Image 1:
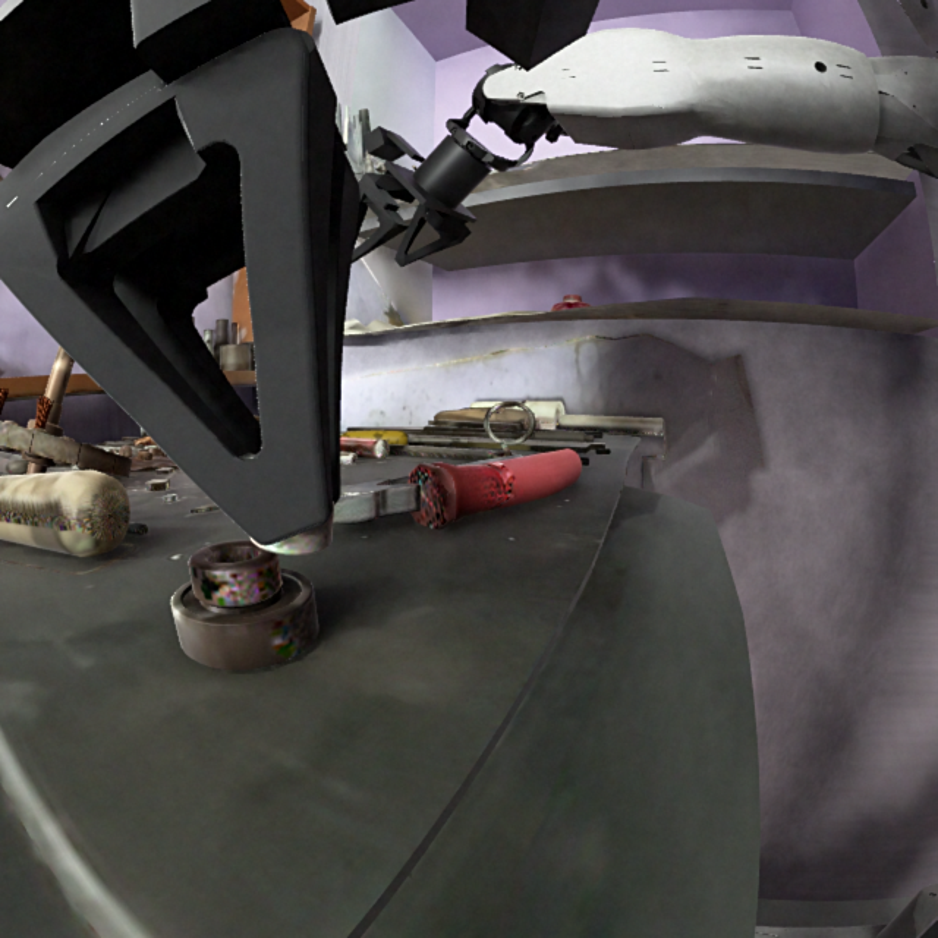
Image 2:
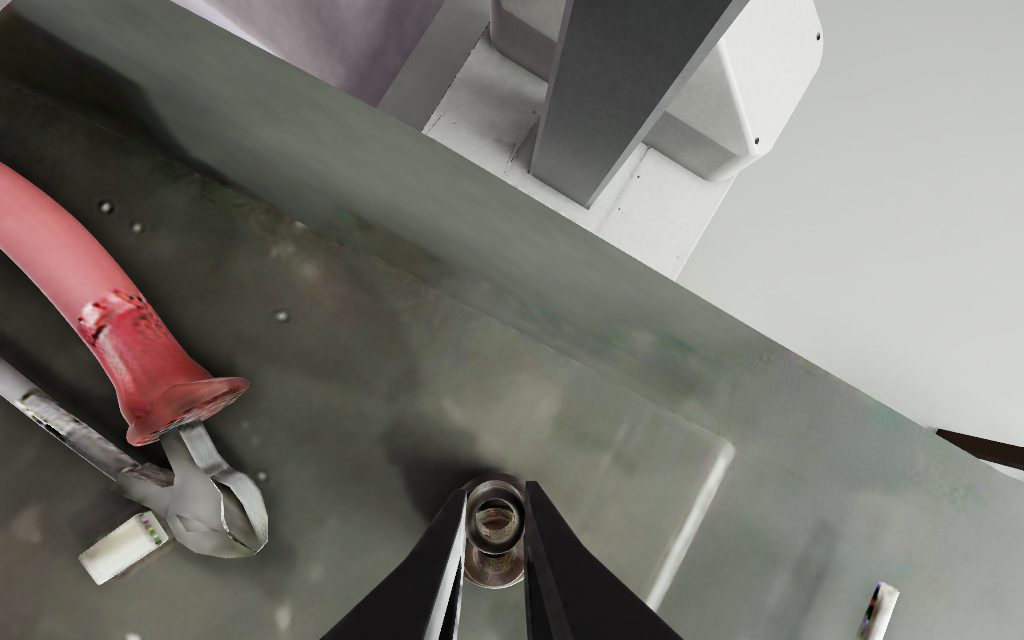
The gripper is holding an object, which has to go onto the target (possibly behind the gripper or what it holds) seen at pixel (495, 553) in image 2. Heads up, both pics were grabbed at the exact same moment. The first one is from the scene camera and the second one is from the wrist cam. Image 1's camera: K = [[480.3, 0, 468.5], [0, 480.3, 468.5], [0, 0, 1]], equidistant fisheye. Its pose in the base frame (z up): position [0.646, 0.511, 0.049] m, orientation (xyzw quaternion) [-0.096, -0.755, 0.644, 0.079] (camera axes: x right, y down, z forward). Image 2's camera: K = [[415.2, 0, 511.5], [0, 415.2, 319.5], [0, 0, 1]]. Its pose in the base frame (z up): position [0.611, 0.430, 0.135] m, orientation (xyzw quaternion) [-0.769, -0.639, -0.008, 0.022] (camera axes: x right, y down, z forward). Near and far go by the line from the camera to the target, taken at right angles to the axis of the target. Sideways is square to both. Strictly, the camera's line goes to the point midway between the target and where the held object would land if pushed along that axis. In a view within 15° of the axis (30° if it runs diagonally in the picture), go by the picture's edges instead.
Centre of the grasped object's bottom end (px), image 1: (291, 541)
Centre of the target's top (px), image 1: (232, 552)
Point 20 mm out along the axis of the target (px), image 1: (222, 452)
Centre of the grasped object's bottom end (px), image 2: (495, 510)
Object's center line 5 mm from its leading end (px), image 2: (495, 516)
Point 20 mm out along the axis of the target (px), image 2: (495, 601)
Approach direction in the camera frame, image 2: [-0.04, 0.02, 1.00]
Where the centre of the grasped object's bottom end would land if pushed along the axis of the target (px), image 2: (495, 506)
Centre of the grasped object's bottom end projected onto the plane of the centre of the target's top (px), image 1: (292, 554)
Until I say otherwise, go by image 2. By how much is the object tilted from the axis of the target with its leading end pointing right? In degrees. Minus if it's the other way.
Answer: 0
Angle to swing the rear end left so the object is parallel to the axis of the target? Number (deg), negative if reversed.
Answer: 0
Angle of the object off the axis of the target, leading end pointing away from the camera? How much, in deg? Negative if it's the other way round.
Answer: 8
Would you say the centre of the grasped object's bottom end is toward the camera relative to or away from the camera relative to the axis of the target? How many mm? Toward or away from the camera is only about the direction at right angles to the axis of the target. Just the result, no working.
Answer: 12.9 mm toward
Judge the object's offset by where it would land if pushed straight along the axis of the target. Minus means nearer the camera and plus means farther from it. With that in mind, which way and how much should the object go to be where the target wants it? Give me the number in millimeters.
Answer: +12.9 mm
